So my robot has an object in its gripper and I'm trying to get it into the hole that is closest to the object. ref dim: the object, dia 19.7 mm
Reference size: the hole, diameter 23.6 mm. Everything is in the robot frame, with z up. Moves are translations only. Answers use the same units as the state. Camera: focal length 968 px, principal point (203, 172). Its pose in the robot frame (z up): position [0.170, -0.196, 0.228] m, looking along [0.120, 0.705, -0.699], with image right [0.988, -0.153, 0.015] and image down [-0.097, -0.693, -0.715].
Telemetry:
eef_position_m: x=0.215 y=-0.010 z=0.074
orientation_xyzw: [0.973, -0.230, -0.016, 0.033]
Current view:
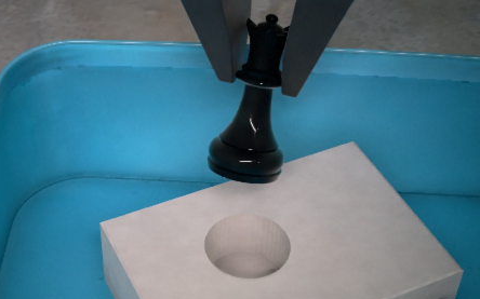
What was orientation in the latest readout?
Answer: [0.973, -0.230, -0.016, 0.033]

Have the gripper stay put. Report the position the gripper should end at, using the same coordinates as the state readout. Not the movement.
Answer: x=0.215 y=-0.010 z=0.074
